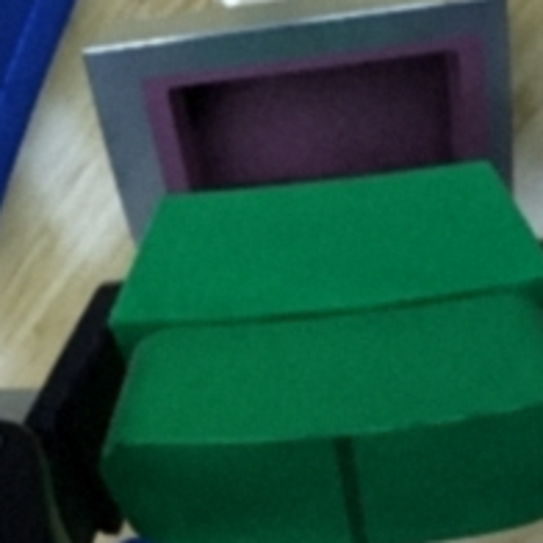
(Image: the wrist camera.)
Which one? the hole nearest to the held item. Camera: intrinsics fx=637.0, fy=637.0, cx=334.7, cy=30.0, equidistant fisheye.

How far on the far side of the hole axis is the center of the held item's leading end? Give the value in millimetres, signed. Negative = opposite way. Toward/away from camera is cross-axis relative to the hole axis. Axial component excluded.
13.5

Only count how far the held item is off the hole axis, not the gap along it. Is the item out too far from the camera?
Yes

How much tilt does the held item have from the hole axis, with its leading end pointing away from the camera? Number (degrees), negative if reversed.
1

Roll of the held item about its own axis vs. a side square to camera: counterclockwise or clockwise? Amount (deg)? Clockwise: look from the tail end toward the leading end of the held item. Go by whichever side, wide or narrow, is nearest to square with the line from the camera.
2 deg counterclockwise

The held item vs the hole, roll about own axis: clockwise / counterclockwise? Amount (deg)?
1 deg clockwise
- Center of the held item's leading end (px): (332, 250)
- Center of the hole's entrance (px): (321, 137)
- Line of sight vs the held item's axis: 33 deg
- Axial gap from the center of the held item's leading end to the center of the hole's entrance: 24.7 mm
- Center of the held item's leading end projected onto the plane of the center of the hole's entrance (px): (327, 190)
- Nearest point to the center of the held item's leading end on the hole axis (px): (326, 191)
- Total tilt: 1 deg
